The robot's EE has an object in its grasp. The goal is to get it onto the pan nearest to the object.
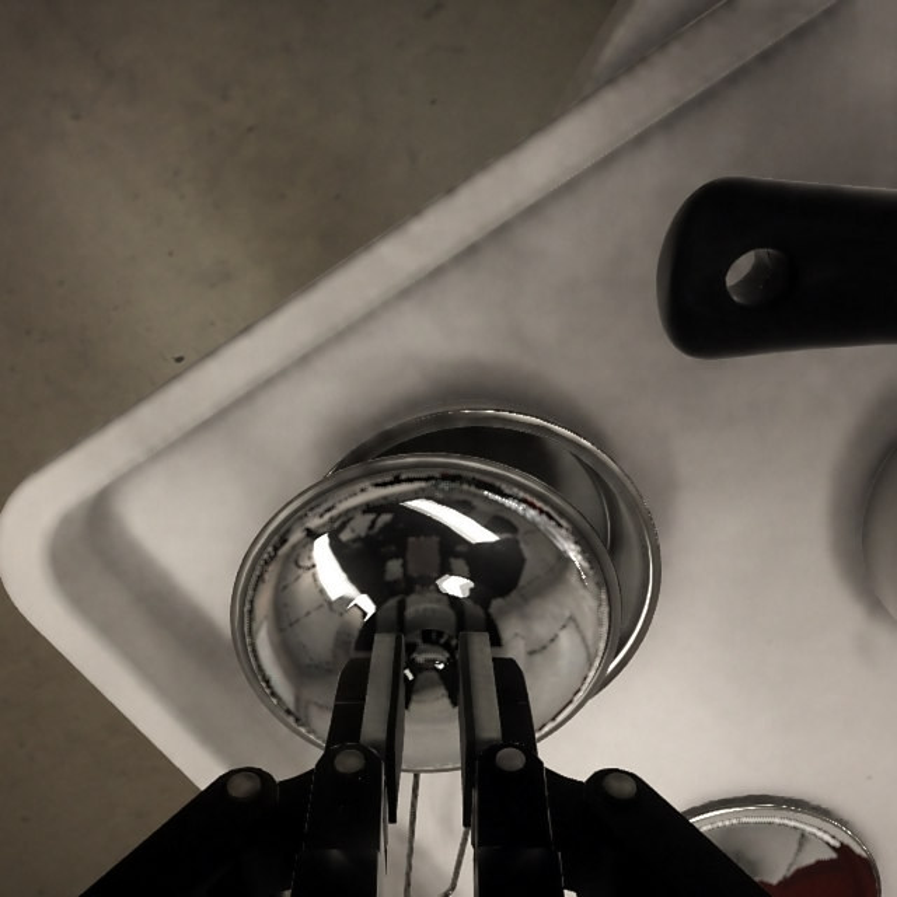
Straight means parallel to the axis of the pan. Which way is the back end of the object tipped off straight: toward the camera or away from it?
The back end is tipped away from the camera.

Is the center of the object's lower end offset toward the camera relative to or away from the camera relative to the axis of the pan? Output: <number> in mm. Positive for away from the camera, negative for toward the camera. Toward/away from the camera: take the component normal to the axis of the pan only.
1

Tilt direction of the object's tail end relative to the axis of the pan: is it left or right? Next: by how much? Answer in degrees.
Right, 0.4 deg

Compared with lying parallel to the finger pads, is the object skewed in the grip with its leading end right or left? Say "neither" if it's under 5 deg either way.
neither

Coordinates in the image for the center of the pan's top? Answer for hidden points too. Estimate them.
x=474, y=587

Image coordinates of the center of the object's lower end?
x=428, y=624

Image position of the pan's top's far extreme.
x=482, y=739

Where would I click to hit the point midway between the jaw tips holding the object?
x=430, y=668

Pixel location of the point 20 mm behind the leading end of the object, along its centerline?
x=429, y=679

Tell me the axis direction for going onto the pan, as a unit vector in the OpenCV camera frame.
[-0.03, -0.37, 0.93]

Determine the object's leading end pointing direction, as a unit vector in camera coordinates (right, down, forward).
[-0.04, -0.44, 0.90]

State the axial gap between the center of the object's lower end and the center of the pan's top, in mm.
16 mm

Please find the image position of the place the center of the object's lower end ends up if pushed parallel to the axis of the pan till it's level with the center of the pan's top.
x=427, y=591
